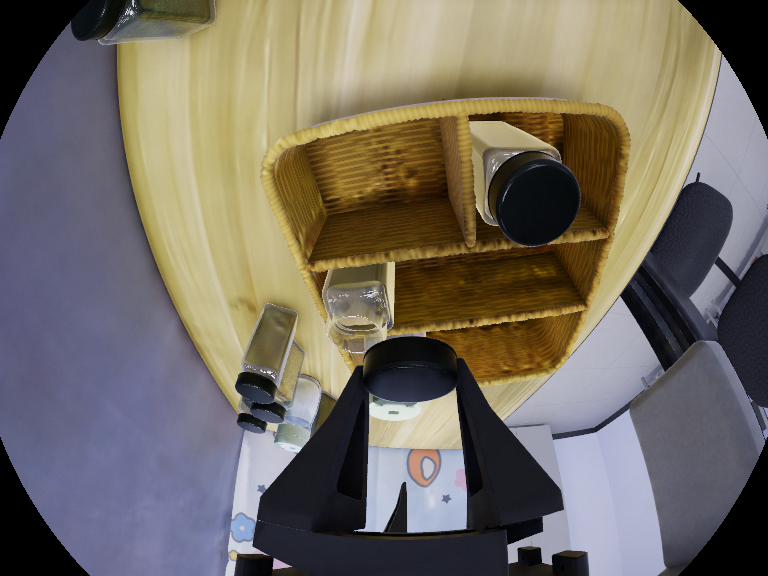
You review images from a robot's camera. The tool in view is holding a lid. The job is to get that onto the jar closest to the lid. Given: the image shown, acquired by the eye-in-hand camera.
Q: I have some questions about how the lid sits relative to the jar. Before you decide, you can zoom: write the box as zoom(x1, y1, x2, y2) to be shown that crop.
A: zoom(290, 190, 560, 460)
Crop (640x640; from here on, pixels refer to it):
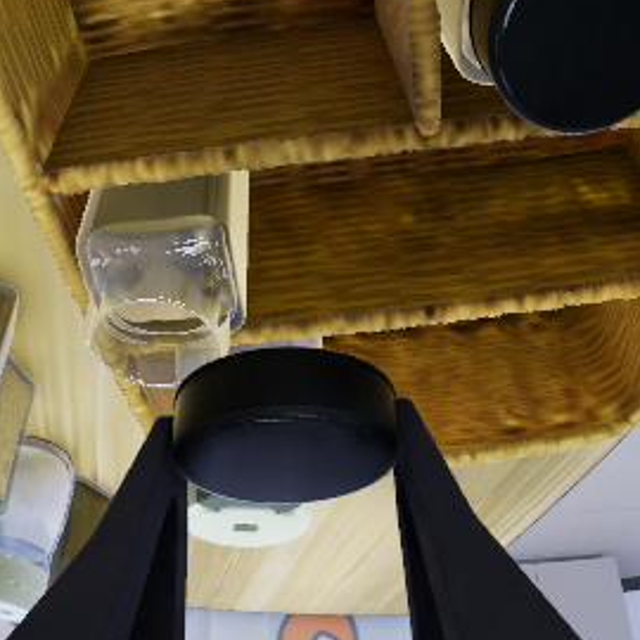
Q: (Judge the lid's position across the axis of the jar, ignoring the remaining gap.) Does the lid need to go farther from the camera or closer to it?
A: Farther from the camera, by 24.5 mm.
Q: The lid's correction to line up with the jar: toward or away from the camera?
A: Away
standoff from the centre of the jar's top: 32.3 mm
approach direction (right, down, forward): [0.04, -0.66, 0.75]
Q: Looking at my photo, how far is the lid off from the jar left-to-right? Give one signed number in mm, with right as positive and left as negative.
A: +29.6 mm
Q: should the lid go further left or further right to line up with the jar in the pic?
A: further left
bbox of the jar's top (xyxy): [81, 296, 229, 389]
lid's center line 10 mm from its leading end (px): (285, 451)
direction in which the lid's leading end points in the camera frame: [0.03, -0.73, 0.68]
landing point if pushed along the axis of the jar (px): (281, 287)
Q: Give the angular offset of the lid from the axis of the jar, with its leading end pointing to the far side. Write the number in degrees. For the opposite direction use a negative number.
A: -6
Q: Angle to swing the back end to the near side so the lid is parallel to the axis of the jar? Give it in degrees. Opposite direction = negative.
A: +6
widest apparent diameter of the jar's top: 148 px
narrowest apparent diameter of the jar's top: 91 px
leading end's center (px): (285, 405)
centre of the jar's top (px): (154, 346)
